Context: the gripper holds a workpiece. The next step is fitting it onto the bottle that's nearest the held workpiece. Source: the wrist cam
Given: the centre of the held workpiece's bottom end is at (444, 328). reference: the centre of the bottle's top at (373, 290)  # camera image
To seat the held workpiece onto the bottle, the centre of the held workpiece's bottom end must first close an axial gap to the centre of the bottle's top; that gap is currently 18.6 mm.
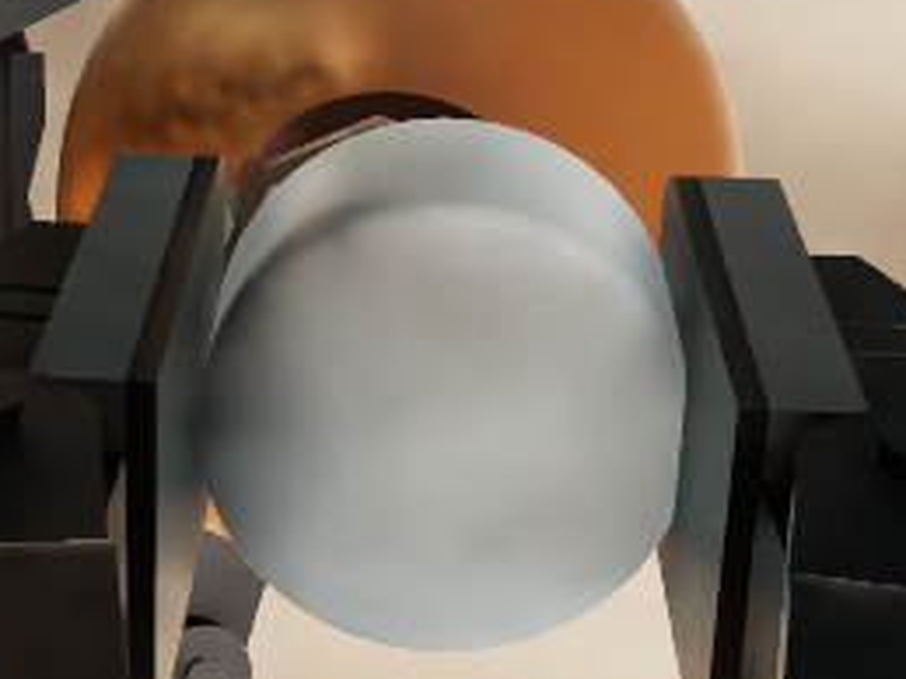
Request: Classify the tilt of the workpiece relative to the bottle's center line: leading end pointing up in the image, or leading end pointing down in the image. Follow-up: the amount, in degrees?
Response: 16° up
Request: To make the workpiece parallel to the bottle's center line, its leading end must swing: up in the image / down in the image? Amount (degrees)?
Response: 16° down
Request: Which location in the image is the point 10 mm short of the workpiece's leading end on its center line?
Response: (444, 392)
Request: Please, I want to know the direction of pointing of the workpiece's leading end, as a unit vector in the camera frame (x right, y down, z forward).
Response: [0.05, -0.38, 0.92]
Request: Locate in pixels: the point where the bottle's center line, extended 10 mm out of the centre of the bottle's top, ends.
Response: (369, 307)
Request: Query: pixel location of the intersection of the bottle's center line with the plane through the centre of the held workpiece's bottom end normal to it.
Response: (364, 323)
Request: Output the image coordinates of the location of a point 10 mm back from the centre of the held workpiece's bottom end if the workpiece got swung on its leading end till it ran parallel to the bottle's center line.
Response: (443, 349)
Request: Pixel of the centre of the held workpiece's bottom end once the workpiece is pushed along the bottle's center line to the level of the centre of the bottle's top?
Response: (445, 294)
